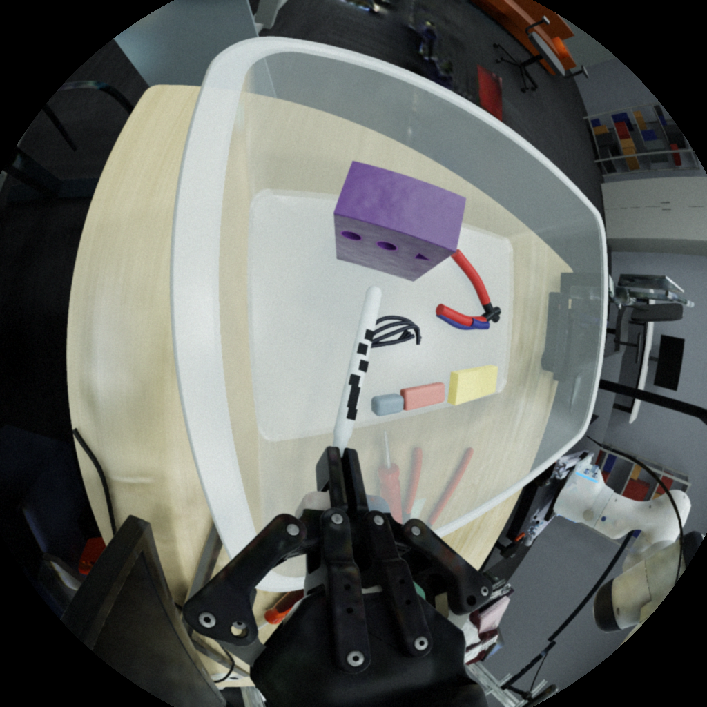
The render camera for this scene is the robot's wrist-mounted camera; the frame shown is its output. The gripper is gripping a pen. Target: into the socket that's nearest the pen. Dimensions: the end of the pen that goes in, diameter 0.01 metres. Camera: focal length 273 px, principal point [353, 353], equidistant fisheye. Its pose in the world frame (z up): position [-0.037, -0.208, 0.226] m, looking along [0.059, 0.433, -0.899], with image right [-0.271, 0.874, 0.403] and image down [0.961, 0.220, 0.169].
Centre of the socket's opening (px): [386, 246]
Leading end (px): [374, 289]
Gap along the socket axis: 0.0291 m
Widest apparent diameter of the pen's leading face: 15 px
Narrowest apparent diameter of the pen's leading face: 7 px
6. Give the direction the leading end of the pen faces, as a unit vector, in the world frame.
[-0.95, 0.09, -0.30]
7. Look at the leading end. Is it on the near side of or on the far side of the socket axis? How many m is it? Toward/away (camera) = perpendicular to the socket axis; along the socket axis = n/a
Far side, 0.0023 m
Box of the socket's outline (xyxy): [377, 241, 396, 250]
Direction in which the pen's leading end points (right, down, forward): [0.22, -0.94, 0.26]
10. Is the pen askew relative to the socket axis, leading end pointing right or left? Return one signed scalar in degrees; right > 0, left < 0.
-2.9
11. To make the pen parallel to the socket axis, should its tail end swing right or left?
Left
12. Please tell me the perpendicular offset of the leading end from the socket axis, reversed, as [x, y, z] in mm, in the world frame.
[0.0, -1.0, 2.1]
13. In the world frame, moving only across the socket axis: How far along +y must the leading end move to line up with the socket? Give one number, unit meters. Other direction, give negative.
-0.0010
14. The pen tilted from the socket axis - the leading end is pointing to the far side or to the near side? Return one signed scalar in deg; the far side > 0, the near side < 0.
18.2
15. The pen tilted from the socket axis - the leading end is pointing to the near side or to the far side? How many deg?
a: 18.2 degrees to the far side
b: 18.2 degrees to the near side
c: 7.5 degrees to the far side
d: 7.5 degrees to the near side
a
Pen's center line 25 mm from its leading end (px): [366, 325]
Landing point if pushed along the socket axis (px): [386, 247]
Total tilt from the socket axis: 18.4 degrees
